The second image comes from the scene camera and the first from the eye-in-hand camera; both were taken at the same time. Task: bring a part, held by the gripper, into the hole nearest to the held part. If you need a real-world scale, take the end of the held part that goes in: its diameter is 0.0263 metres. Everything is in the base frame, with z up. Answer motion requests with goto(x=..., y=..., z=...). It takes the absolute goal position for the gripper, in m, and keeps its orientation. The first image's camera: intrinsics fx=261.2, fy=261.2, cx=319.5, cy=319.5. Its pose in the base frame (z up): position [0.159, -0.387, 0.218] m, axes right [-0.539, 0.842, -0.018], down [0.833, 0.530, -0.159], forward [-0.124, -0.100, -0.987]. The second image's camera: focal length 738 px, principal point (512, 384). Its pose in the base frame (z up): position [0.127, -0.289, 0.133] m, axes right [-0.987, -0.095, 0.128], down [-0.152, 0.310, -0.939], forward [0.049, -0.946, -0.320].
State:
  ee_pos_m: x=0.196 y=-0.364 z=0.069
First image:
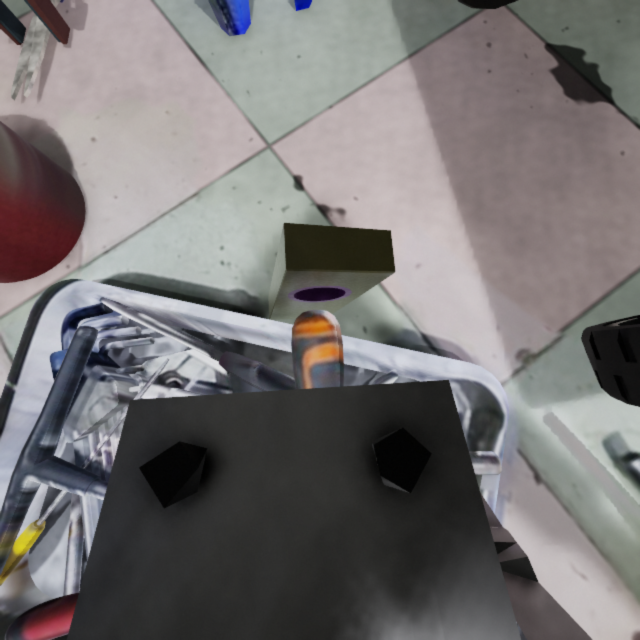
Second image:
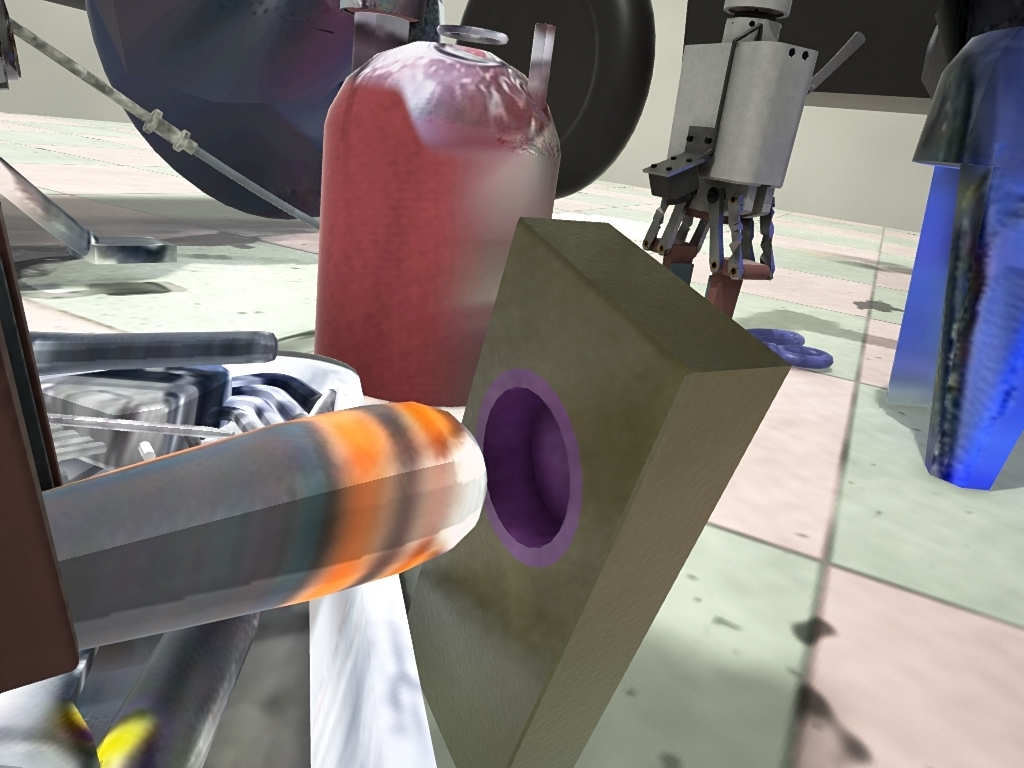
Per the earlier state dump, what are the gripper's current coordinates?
x=0.196 y=-0.364 z=0.069
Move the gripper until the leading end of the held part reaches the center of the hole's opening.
goto(x=0.187, y=-0.366, z=0.069)
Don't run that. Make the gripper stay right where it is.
goto(x=0.196, y=-0.364, z=0.069)
